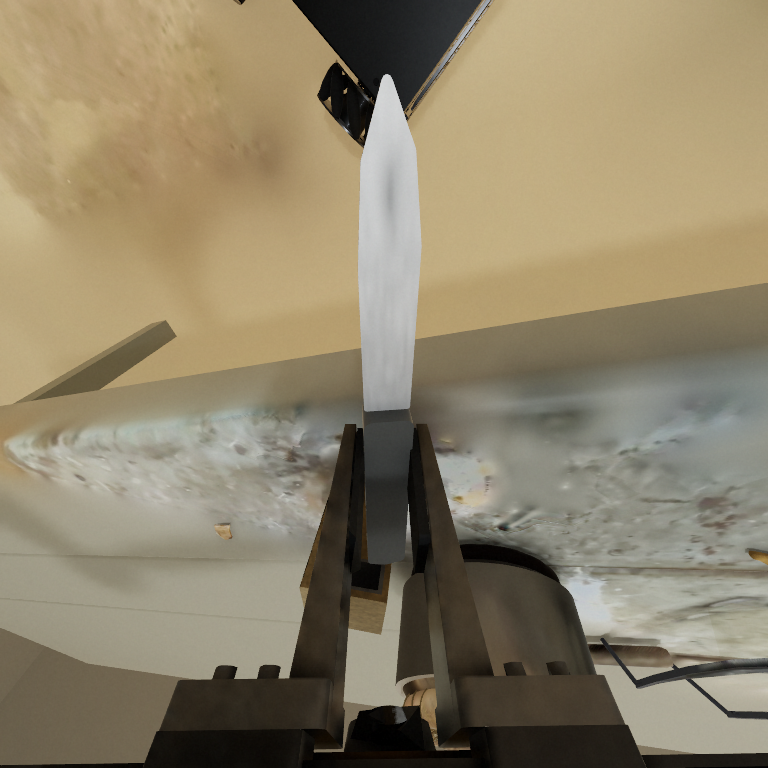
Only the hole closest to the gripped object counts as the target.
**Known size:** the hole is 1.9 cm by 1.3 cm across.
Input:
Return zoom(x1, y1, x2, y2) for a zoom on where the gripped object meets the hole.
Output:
zoom(300, 450, 450, 600)
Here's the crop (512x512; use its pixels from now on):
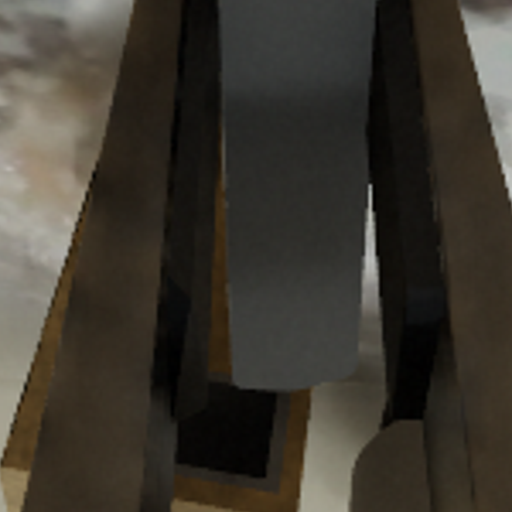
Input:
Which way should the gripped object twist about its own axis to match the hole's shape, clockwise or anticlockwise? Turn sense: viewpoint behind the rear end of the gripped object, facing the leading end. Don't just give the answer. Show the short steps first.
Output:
Across its leading end, its midline runs from (257, 352) to (323, 345)
Matched to the hole, that would run from (257, 343) to (323, 353)
So it's rolled about 14° anticlockwise
=> Clockwise
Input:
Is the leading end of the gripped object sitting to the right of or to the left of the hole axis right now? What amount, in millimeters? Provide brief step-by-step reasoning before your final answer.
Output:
Leading end at (290, 348), hole at (214, 424)
Gap along the axis ≈ 23.0 mm
Pushed straight in, it lands at (280, 415)
Its miss has a component of 65.3 px to the right
Scale that way ≈ 6.13 px/mm
Offset = 65.3 / 6.13 = 10.7 mm
=> Right, 10.7 mm
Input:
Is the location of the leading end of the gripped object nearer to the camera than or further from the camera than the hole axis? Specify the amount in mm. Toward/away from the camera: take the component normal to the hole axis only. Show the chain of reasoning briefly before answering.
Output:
Leading end at (290, 348), hole at (214, 424)
Gap along the axis ≈ 23.0 mm
Pushed straight in, it lands at (280, 415)
Its miss has a component of 16.6 px further from the camera
Scale that way ≈ 6.65 px/mm
Offset = 16.6 / 6.65 = 2.5 mm
=> Further, 2.5 mm
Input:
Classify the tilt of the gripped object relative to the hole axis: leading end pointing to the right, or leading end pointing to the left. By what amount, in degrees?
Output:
Right, 4°
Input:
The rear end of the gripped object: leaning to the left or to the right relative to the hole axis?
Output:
Left
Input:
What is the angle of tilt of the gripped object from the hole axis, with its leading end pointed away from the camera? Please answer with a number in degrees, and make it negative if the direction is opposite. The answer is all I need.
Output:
0
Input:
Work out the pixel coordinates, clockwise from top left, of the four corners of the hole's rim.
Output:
(166, 372), (277, 392), (265, 480), (147, 457)
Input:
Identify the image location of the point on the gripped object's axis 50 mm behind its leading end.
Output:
(292, 154)
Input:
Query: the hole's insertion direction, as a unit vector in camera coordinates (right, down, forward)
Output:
[-0.07, 0.80, 0.60]
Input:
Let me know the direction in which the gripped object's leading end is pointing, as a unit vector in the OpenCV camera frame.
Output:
[0.00, 0.80, 0.60]
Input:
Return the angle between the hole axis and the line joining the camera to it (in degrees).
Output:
22°
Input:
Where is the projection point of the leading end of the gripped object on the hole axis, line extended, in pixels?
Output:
(218, 357)
